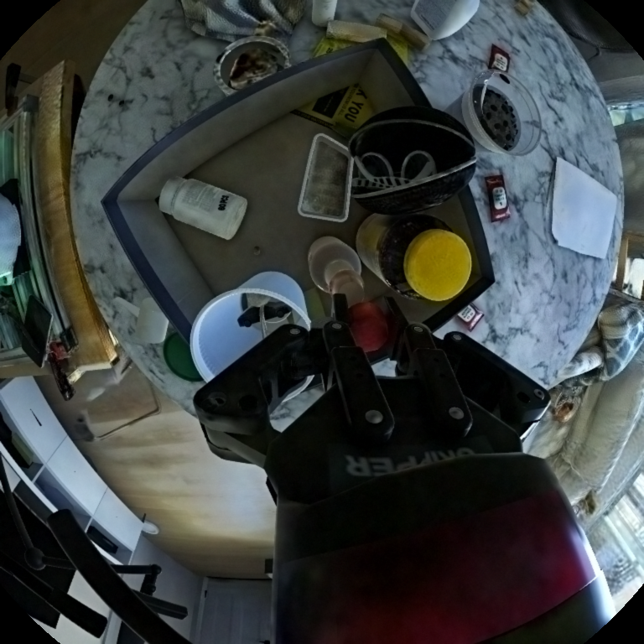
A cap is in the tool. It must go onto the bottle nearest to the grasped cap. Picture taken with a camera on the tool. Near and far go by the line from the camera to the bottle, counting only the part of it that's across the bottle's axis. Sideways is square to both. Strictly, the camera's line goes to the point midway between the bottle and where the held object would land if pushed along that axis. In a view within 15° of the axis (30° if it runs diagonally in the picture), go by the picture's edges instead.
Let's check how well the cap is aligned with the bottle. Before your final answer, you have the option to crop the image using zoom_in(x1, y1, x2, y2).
zoom_in(290, 260, 390, 360)
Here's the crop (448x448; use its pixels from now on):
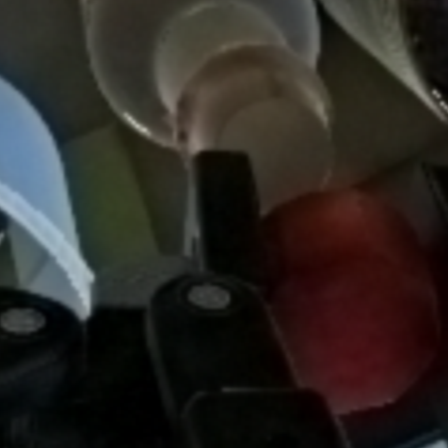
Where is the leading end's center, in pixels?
(329, 269)
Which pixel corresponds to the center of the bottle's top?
(273, 156)
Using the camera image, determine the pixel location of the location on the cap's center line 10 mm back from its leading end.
(339, 316)
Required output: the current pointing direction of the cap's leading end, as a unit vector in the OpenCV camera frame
[-0.02, -0.58, 0.81]
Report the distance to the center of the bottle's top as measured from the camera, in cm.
19.1 cm
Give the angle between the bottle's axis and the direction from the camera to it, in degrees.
19 degrees
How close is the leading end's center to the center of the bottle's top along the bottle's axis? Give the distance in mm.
29.8 mm
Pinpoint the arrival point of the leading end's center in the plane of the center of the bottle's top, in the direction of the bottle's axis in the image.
(289, 196)
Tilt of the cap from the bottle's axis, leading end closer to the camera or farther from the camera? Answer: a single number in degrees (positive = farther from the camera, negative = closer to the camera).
-10
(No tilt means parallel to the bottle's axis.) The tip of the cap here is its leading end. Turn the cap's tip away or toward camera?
away
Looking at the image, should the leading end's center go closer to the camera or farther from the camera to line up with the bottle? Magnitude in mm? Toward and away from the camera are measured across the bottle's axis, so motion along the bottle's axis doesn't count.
closer, 6.7 mm
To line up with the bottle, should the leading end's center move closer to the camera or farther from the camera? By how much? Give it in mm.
closer, 6.7 mm
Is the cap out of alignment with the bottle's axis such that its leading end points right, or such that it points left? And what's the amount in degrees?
right, 9 degrees
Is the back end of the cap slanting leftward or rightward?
It slants leftward.
